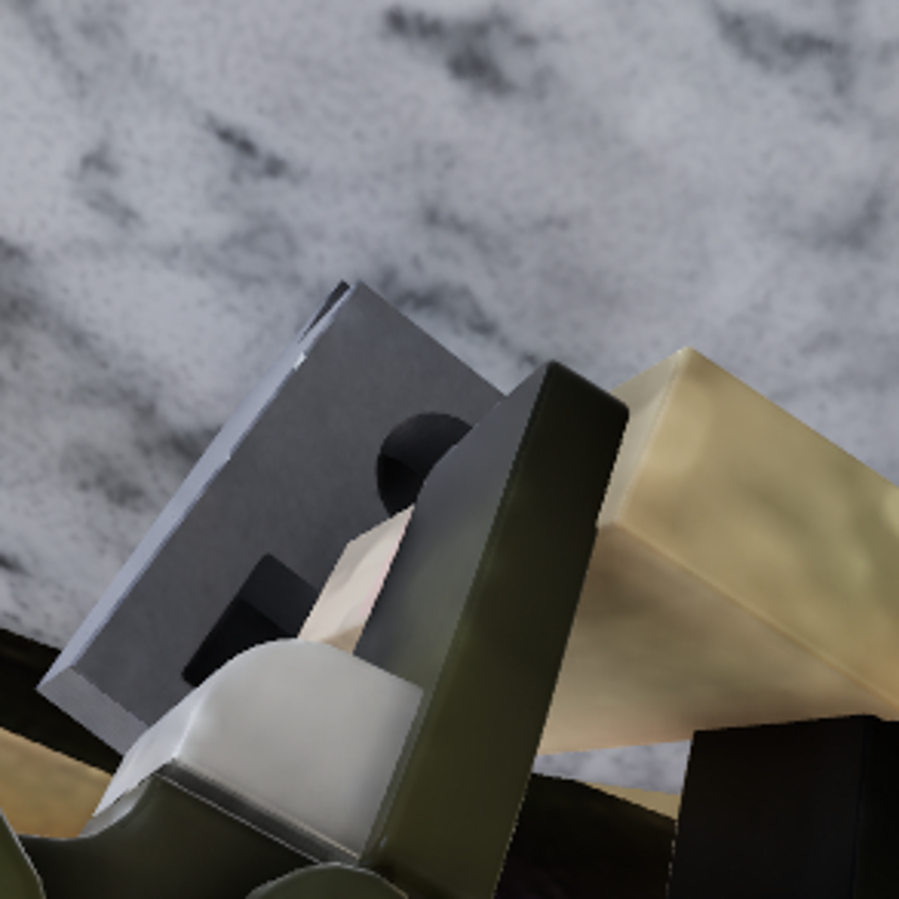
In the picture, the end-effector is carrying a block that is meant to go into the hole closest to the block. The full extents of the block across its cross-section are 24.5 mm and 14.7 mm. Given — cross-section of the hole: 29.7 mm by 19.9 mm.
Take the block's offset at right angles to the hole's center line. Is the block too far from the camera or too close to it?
Too far from the camera, by 3 mm.
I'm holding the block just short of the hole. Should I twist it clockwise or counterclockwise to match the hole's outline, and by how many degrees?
Clockwise, 5.2 degrees.
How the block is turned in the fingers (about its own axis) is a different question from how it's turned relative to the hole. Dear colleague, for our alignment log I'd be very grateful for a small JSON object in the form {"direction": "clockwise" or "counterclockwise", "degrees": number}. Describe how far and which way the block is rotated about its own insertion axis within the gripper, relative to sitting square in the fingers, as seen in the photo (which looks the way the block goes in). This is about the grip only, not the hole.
{"direction": "clockwise", "degrees": 1.7}
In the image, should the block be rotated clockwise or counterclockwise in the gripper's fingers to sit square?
counterclockwise
